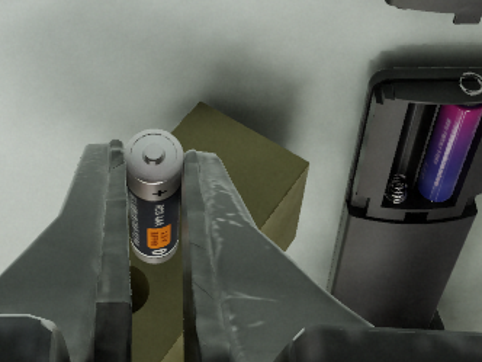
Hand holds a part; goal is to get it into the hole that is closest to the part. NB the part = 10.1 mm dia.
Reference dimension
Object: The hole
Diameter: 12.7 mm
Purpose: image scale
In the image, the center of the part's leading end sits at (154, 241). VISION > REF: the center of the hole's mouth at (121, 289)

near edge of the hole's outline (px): (123, 316)
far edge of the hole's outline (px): (120, 264)
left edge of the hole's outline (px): (94, 291)
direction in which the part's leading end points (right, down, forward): [-0.01, 0.56, 0.83]
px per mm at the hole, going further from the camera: 4.1

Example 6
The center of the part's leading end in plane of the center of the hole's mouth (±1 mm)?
no
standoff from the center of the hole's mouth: 20.9 mm
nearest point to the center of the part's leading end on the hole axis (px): (117, 242)
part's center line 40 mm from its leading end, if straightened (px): (150, 123)
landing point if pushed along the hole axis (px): (156, 288)

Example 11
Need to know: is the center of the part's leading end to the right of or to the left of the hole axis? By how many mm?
right, 7.9 mm

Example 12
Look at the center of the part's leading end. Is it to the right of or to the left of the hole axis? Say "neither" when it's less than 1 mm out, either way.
right

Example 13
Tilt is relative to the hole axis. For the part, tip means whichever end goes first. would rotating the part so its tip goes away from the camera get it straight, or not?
no

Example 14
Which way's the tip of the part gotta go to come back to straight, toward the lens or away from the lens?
Toward
